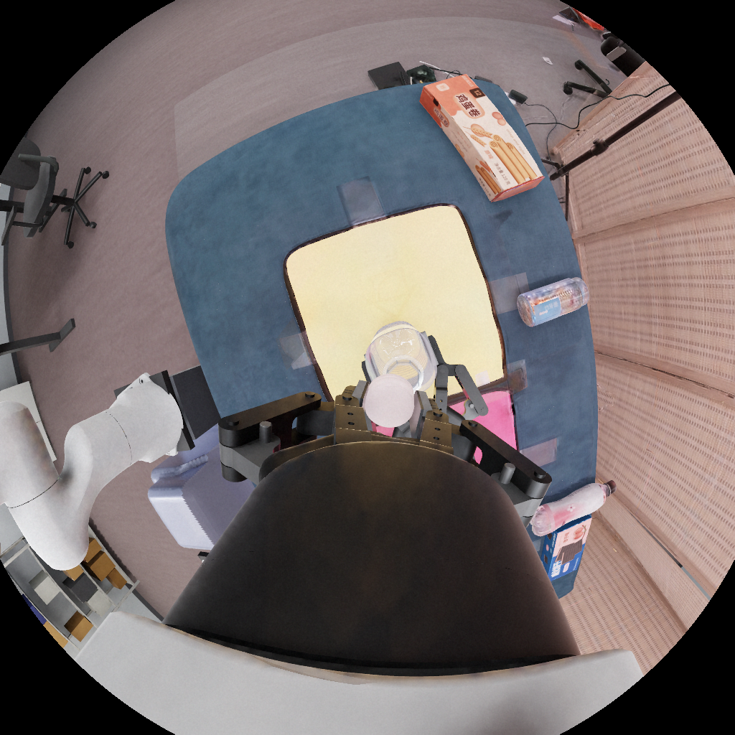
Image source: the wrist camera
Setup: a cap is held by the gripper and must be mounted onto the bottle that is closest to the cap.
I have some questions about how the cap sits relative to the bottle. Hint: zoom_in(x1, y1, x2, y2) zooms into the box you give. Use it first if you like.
zoom_in(360, 350, 470, 460)
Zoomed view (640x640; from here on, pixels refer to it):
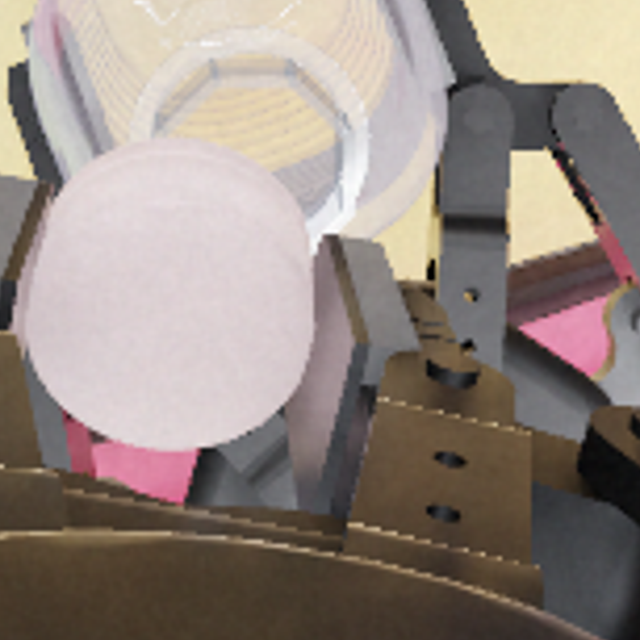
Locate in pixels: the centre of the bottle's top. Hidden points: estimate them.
(253, 177)
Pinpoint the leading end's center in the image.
(175, 261)
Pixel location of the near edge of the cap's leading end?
(161, 136)
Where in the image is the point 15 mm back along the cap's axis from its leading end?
(169, 326)
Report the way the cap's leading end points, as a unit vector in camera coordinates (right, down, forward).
[0.12, -0.38, 0.92]
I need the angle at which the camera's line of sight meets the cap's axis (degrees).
28°
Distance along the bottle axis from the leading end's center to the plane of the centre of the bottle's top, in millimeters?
11 mm
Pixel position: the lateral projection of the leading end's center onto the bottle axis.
(258, 200)
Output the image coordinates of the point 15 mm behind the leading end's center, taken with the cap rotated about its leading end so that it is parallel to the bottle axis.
(175, 303)
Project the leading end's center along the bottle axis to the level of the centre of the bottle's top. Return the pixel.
(175, 235)
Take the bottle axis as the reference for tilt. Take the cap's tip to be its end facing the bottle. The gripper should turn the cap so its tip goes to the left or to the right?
So the tip goes to the left.
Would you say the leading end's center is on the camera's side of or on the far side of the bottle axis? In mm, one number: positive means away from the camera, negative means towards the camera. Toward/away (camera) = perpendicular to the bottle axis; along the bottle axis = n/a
6
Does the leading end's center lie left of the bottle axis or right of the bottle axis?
Left
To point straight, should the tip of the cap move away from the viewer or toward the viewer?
away
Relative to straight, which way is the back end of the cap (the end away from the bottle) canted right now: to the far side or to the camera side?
Far side
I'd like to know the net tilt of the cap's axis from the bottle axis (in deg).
11°
